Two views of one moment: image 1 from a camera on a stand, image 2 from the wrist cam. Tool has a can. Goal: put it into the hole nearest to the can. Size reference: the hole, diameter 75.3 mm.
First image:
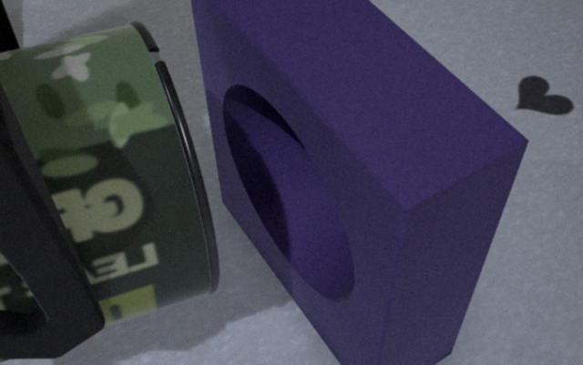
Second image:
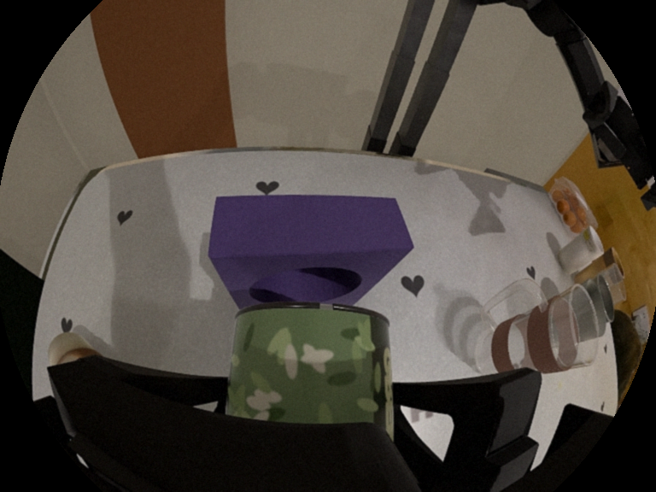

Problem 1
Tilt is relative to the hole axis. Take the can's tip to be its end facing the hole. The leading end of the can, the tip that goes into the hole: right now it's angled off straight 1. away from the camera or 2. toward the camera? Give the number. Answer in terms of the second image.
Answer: 1

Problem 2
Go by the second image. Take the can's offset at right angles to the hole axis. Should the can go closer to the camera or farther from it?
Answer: Farther

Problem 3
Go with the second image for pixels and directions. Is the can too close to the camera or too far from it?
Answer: Too close

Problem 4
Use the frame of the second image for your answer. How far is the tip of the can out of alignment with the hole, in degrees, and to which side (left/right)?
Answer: 9 degrees, right

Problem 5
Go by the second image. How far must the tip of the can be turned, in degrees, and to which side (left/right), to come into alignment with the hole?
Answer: 9 degrees, left
